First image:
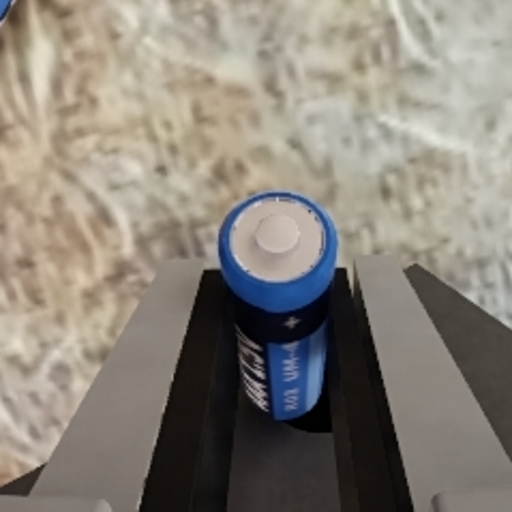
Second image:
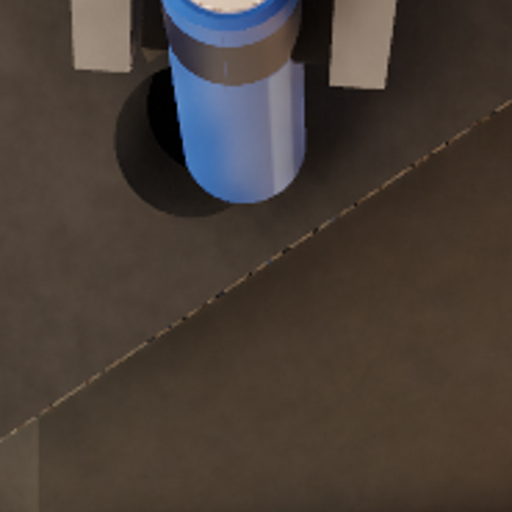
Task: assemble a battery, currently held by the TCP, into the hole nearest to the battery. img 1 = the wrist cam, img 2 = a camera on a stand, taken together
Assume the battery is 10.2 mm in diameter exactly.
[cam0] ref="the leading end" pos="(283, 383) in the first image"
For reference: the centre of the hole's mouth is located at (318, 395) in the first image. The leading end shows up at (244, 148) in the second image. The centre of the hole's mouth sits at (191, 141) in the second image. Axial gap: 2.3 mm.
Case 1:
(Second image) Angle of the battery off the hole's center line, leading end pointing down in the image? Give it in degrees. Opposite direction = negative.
26
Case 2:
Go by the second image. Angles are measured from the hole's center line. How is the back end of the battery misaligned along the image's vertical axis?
Tilted up
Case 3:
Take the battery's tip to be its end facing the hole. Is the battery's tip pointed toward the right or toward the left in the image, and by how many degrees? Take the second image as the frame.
Toward the left, 2°
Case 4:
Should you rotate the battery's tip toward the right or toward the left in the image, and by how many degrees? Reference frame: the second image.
Toward the right, 2°
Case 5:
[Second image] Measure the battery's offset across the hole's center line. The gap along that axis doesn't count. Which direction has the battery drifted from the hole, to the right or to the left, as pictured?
It has drifted to the right.
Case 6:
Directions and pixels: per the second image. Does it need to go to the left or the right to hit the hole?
left
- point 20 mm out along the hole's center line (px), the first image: (323, 280)
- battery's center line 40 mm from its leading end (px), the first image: (277, 248)
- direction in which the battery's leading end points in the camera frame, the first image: [-0.04, 0.42, 0.91]
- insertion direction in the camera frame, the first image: [-0.04, 0.77, 0.63]
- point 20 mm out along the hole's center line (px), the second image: (167, 174)
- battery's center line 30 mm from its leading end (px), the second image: (233, 20)
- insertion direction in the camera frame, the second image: [0.05, -0.13, 0.99]
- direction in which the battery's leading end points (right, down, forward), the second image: [0.00, 0.31, 0.95]
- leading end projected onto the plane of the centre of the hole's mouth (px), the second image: (246, 145)
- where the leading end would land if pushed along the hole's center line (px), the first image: (283, 395)
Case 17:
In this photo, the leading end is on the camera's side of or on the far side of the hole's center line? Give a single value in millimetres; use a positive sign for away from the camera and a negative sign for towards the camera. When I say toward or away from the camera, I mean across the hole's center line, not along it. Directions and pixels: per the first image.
0
